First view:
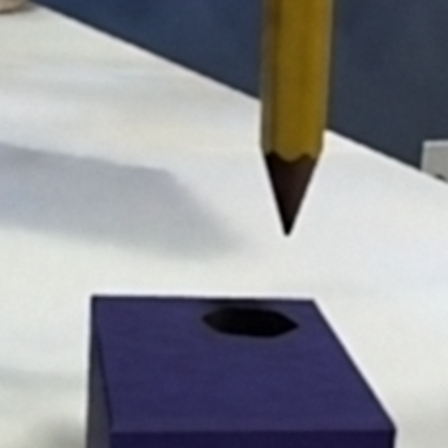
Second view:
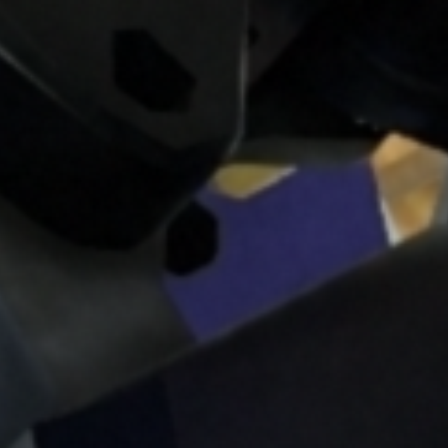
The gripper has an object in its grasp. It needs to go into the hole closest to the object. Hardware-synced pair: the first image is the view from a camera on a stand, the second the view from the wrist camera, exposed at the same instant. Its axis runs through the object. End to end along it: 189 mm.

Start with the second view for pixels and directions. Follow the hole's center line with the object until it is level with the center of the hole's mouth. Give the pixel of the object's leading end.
(181, 209)
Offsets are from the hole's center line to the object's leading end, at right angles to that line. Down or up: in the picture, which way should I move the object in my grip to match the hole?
down
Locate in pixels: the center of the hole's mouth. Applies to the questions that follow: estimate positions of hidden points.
(180, 234)
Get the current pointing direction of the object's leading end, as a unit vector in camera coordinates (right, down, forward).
[-0.50, 0.29, 0.82]
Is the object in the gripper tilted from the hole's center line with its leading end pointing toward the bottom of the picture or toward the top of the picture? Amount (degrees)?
up, 1°
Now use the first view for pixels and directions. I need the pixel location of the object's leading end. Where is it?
(287, 236)
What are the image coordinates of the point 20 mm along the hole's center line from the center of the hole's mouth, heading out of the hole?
(260, 173)
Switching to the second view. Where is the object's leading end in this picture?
(209, 188)
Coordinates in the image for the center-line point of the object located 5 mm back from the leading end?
(222, 180)
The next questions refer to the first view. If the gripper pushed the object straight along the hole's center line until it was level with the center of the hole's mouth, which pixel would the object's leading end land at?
(280, 325)
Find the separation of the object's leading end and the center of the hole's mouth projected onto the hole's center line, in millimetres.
12.1 mm
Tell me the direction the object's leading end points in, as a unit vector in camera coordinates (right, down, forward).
[-0.08, 0.94, 0.34]
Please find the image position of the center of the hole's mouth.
(249, 322)
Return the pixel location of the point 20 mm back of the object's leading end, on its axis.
(294, 81)
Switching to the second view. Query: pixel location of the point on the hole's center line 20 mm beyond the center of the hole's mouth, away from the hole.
(227, 201)
